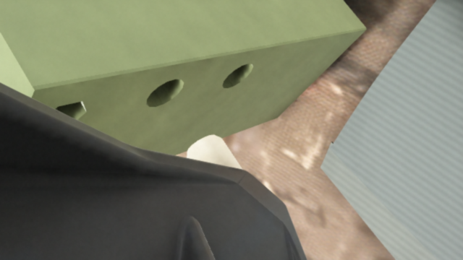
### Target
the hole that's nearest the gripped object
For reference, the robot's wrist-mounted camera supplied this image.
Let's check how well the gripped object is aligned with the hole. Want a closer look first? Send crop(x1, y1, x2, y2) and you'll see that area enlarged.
crop(110, 30, 260, 180)
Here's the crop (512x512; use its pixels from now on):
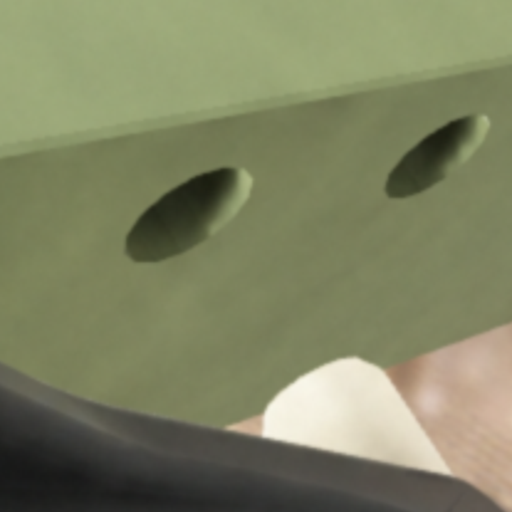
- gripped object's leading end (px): (307, 383)
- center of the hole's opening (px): (189, 216)
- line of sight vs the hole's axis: 68°
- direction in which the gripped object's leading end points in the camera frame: [-0.54, -0.81, 0.22]
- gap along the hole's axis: 13.5 mm
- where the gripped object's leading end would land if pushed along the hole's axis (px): (187, 204)
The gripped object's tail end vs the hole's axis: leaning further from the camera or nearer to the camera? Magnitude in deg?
2° further
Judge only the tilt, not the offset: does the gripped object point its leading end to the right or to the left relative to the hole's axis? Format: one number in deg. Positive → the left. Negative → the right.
-1
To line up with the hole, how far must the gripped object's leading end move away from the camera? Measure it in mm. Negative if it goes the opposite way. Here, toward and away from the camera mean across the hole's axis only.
1.7
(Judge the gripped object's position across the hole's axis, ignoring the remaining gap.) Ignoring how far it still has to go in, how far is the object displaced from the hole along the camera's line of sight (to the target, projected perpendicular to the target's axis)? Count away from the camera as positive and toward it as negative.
-1.7 mm
